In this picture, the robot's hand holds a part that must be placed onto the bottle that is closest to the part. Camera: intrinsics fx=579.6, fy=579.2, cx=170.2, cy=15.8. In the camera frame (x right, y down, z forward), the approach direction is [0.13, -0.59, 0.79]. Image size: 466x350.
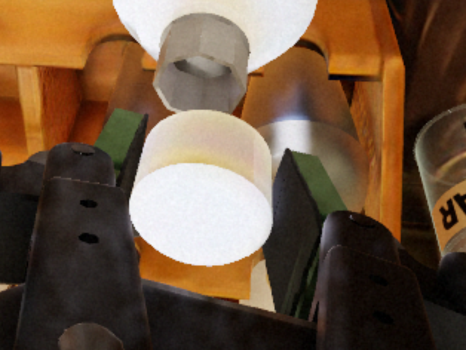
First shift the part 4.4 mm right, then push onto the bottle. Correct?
No. That move goes the wrong way. Swing the part's back end 7° away from the camera, pivoting on its leading end. Shift the part 4.4 mm left. Then slide it straight on.
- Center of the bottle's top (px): (199,87)
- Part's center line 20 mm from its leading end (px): (198,222)
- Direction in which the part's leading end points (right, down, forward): [0.14, -0.49, 0.86]
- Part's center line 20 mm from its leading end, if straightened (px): (199,228)
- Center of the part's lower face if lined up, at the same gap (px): (189,157)
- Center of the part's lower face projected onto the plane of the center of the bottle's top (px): (214,90)
